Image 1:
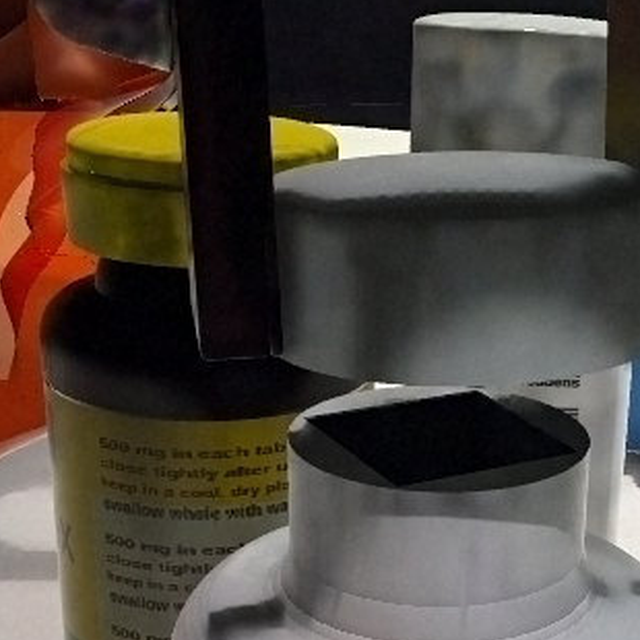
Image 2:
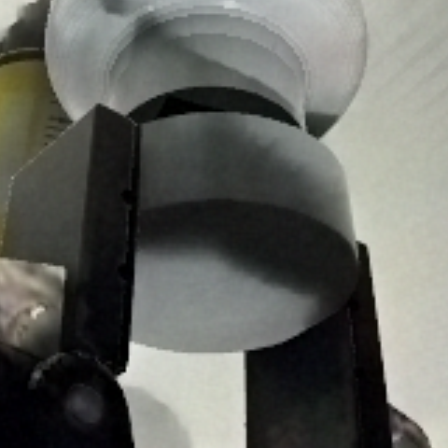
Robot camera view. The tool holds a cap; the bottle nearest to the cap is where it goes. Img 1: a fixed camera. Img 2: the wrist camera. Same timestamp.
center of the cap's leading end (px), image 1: (468, 328)
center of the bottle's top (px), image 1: (440, 434)
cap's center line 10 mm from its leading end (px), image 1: (465, 227)
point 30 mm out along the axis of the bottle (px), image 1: (447, 140)
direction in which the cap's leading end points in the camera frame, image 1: [0.00, 0.94, 0.34]
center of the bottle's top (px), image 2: (208, 158)
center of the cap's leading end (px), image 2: (211, 203)
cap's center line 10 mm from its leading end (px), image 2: (212, 260)
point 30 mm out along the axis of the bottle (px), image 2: (209, 318)
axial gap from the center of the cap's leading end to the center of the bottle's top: 12.1 mm
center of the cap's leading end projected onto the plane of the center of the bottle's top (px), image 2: (210, 143)
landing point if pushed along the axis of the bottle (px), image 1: (465, 443)

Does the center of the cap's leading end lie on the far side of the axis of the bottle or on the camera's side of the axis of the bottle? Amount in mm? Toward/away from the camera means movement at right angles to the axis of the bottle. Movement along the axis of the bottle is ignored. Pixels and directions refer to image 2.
camera's side, 3.4 mm

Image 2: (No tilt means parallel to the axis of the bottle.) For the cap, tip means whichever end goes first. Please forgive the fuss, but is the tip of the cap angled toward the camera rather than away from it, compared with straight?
Yes

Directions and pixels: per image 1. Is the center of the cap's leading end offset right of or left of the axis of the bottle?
right

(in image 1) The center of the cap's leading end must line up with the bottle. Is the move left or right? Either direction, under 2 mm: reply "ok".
left
